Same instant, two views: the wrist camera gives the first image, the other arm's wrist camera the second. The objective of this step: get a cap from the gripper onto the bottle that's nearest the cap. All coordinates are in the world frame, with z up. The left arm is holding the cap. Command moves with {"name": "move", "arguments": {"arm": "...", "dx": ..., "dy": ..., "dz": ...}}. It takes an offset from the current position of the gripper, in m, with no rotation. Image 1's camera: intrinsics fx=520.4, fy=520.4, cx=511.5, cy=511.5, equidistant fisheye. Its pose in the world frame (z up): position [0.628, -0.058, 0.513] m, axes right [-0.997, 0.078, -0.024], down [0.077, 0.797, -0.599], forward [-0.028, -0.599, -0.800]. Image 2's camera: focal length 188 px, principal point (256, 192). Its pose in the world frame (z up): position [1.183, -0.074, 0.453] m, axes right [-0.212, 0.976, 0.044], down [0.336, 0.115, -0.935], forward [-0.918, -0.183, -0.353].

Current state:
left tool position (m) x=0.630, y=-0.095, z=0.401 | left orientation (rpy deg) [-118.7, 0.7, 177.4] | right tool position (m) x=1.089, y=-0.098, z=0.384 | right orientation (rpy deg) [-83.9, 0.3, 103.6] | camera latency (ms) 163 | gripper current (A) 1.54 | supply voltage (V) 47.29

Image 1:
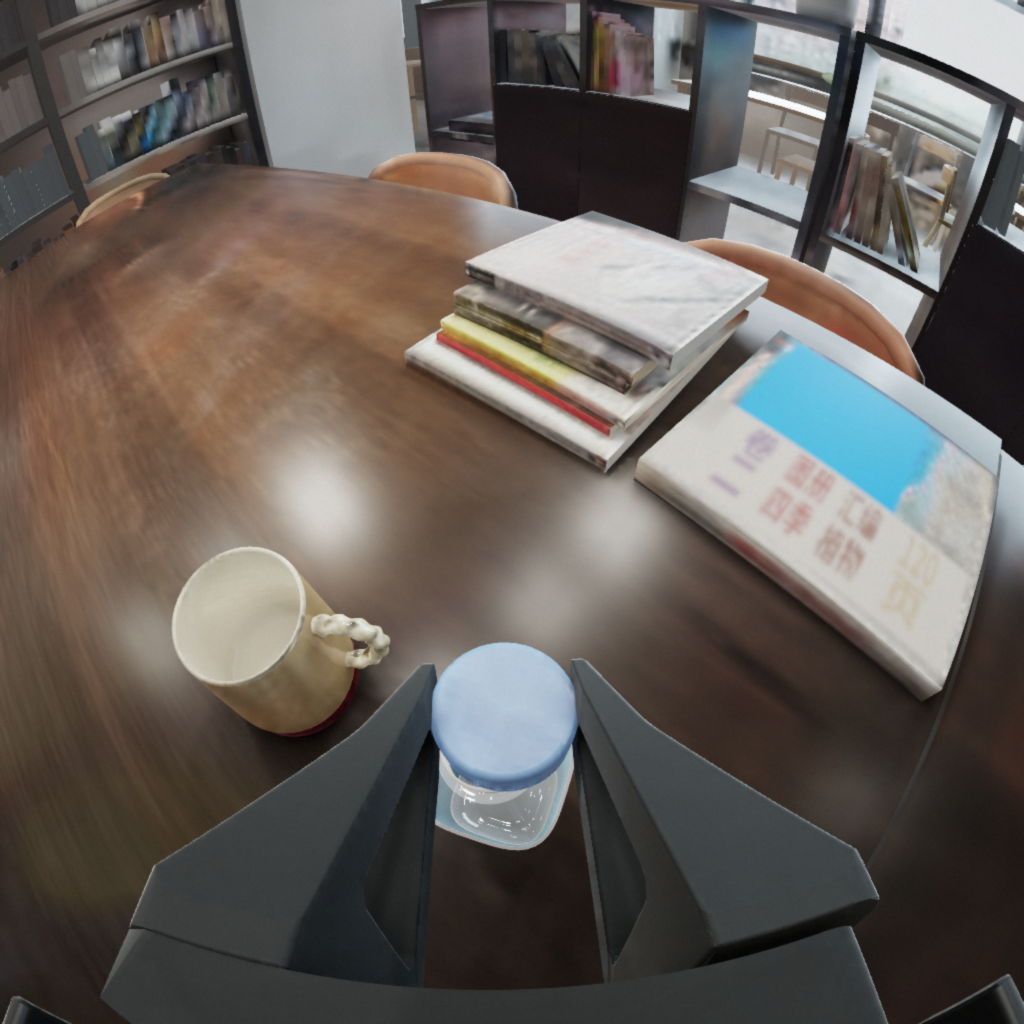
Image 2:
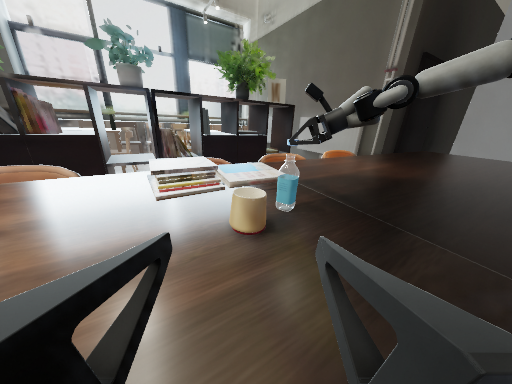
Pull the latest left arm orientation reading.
[-118.7, 0.7, 177.4]
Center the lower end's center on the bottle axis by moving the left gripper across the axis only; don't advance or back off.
{"name": "move", "arguments": {"arm": "left", "dx": 0.006, "dy": -0.002, "dz": 0.000}}
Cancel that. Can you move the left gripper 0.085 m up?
{"name": "move", "arguments": {"arm": "left", "dx": 0.000, "dy": 0.000, "dz": 0.085}}
